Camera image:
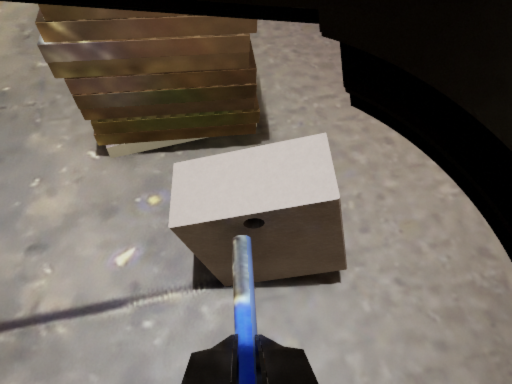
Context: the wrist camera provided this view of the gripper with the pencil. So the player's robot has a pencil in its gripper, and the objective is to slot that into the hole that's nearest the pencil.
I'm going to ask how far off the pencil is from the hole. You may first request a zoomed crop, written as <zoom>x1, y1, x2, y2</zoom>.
<zoom>170, 160, 300, 290</zoom>
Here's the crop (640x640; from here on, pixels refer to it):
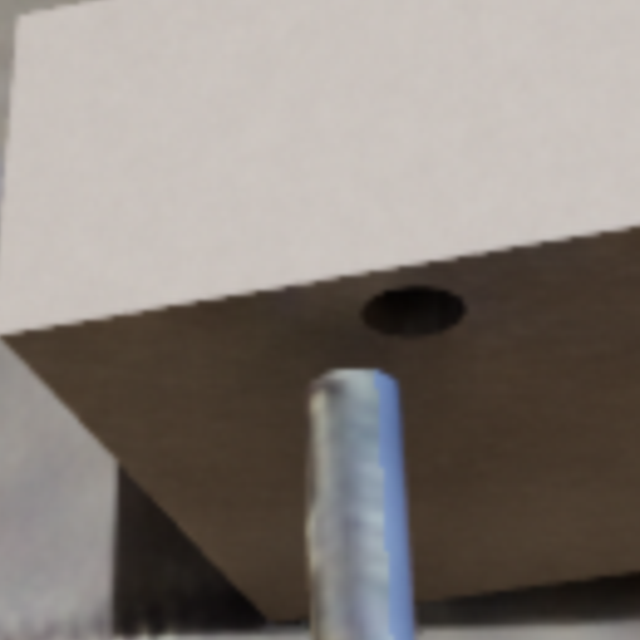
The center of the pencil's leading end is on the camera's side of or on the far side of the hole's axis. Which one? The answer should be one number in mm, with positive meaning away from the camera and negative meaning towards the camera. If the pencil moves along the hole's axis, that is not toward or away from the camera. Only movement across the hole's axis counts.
4.6
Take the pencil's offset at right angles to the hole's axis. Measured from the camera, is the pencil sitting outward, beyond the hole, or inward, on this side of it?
Outward
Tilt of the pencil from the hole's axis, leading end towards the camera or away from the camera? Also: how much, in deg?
3.2° away
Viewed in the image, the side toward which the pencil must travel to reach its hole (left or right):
Right
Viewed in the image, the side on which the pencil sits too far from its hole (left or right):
Left
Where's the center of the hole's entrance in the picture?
(413, 312)
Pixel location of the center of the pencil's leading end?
(351, 393)
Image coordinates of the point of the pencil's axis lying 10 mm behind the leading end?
(356, 497)
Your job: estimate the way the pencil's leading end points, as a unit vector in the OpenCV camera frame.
[-0.07, -0.80, 0.60]
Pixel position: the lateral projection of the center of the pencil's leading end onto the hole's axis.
(416, 365)
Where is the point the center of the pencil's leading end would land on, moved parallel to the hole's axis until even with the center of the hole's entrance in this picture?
(349, 340)
